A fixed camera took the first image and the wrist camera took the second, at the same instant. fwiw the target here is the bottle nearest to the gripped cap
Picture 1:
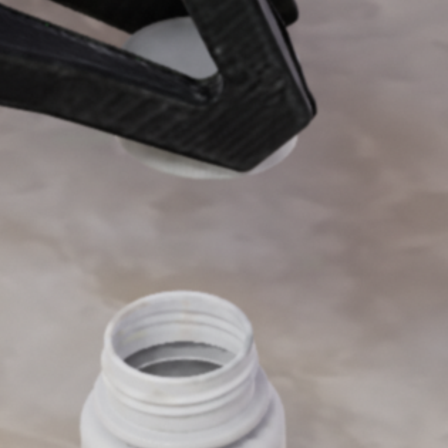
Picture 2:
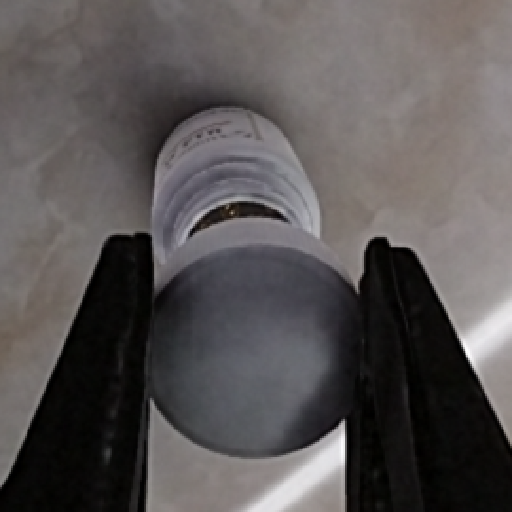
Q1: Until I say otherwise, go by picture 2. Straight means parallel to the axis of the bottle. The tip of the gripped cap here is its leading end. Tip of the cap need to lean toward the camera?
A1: Yes
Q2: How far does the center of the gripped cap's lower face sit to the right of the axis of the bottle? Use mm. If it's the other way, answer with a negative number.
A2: -0.4
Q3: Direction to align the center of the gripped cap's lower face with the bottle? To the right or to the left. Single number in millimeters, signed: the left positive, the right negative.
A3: -0.4
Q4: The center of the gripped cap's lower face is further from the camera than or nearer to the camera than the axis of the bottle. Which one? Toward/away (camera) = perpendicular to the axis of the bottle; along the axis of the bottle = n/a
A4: Nearer
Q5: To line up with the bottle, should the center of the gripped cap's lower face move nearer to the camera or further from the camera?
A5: Further
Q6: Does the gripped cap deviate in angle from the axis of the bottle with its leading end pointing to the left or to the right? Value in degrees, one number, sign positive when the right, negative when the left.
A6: 1
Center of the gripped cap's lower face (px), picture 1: x=205, y=130
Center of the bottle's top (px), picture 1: x=178, y=334
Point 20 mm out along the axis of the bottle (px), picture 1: x=174, y=235
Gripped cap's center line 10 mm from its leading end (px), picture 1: x=208, y=75
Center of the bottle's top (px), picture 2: x=242, y=259
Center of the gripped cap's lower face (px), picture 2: x=251, y=320
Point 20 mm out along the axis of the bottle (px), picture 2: x=251, y=304
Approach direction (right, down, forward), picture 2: [-0.05, -0.40, 0.91]
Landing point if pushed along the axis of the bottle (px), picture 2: x=234, y=229
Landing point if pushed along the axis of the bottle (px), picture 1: x=213, y=326
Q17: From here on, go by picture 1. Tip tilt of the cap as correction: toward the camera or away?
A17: As correction, the tip should be tilted 2° away from the camera.
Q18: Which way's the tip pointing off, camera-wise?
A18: Toward the camera.
